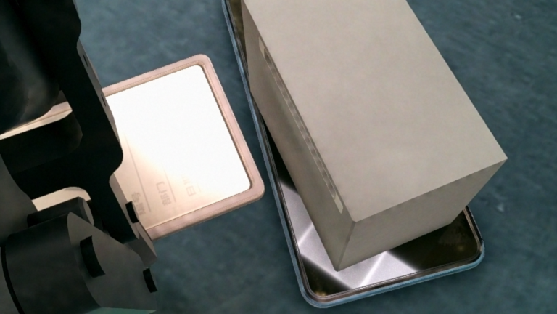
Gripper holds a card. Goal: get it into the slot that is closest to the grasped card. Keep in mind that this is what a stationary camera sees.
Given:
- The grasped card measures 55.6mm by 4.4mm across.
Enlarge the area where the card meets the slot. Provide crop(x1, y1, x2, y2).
crop(120, 0, 430, 310)
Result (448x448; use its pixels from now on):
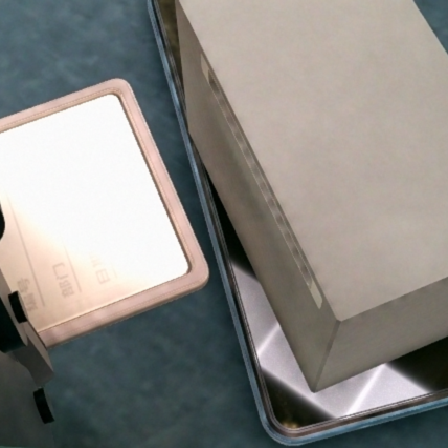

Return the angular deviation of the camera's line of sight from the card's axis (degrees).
85°

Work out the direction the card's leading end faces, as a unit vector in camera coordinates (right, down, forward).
[0.92, -0.36, 0.13]

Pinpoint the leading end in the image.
[167, 173]

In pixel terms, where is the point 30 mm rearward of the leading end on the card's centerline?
[39, 221]

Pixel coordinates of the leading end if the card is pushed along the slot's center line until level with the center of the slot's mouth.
[243, 145]

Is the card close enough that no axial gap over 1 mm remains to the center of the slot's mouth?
no

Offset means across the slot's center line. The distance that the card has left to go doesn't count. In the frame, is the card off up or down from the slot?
up

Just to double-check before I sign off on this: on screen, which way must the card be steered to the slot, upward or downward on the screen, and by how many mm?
Downward, 7 mm

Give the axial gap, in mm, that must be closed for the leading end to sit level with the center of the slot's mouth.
18 mm

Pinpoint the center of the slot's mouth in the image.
[256, 174]

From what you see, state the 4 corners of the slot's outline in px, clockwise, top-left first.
[208, 67], [312, 280], [310, 290], [208, 82]

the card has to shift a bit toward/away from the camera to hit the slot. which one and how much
toward, 3 mm

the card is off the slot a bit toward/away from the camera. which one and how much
away, 3 mm
